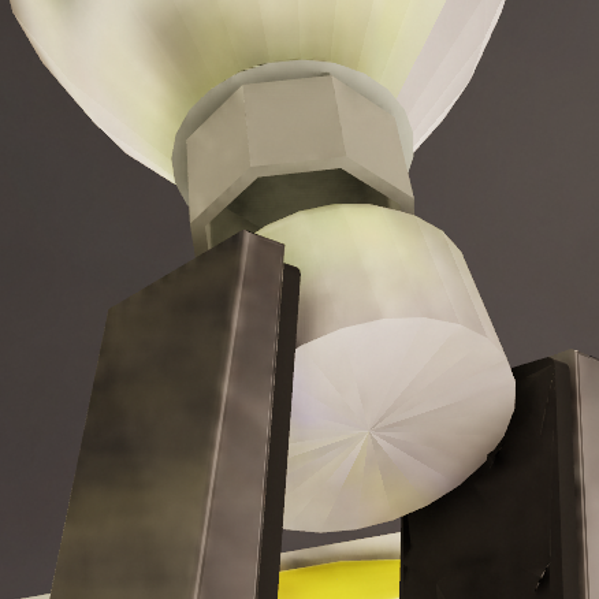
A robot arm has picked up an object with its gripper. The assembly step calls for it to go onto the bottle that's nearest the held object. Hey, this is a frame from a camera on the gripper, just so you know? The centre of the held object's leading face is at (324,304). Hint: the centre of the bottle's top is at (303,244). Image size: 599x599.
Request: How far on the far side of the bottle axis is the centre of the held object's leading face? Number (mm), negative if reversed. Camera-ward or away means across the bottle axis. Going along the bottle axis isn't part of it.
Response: 4.9

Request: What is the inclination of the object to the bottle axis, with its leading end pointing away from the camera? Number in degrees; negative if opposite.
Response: 1

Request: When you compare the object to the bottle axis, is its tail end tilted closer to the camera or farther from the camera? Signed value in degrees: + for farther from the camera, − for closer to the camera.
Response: -1

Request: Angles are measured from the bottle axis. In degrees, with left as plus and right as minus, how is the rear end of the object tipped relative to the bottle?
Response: -8°

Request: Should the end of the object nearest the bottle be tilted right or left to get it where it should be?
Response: right
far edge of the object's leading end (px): (337,396)
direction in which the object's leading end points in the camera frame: [-0.25, -0.57, 0.78]
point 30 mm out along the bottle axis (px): (338,502)
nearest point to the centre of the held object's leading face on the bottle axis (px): (307,272)
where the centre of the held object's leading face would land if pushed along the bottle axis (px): (320,277)
